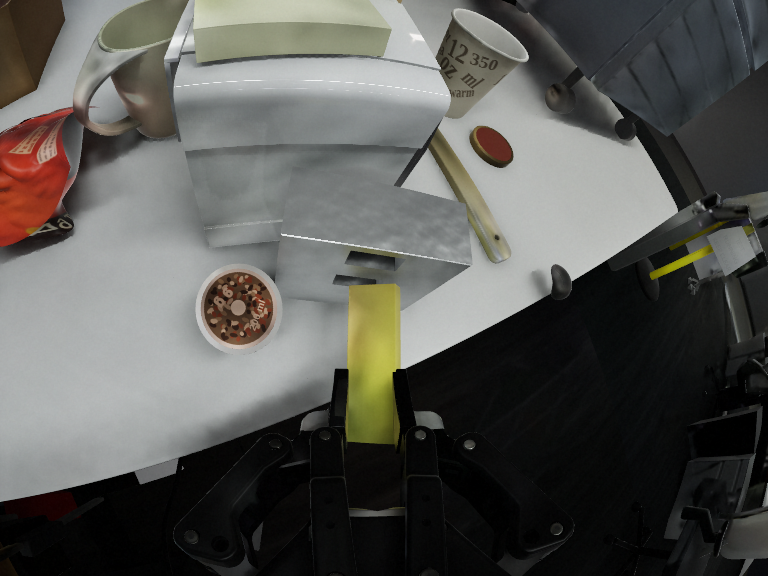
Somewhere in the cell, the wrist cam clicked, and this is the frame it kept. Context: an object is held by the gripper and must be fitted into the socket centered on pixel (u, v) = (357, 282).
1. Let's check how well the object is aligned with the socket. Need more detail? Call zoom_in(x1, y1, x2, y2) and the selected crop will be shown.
zoom_in(220, 180, 510, 470)
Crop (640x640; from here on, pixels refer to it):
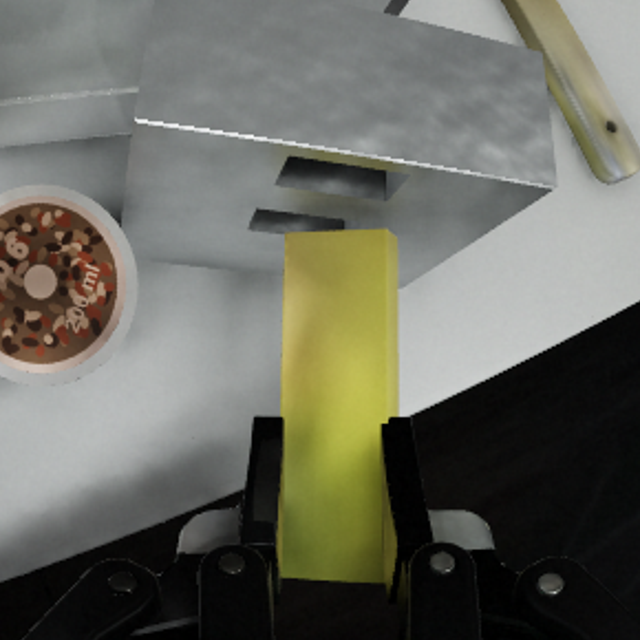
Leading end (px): (342, 233)
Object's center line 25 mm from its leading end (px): (341, 337)
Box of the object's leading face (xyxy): [284, 223, 398, 241]
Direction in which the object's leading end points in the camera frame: [0.00, -0.97, 0.24]
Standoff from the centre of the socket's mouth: 4.6 mm
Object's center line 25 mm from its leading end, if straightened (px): (340, 335)

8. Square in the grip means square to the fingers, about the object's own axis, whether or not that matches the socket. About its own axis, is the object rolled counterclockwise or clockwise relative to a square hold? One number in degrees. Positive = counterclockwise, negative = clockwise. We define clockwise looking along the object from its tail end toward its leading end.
15

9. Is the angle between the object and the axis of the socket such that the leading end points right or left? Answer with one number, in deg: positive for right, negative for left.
-1

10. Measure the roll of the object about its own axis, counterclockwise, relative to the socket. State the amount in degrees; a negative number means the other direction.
31

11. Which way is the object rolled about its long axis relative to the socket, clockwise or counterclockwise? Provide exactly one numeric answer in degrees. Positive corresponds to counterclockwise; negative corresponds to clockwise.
31

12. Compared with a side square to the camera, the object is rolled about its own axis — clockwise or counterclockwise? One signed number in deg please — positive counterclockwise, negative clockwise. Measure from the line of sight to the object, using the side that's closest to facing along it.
13

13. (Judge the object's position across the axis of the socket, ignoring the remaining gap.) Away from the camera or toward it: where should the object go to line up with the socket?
Away from it

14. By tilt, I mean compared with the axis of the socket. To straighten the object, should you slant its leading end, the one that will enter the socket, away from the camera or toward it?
away

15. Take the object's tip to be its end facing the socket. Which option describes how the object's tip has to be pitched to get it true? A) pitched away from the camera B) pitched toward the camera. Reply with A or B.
A
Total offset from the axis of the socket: 12.9 mm
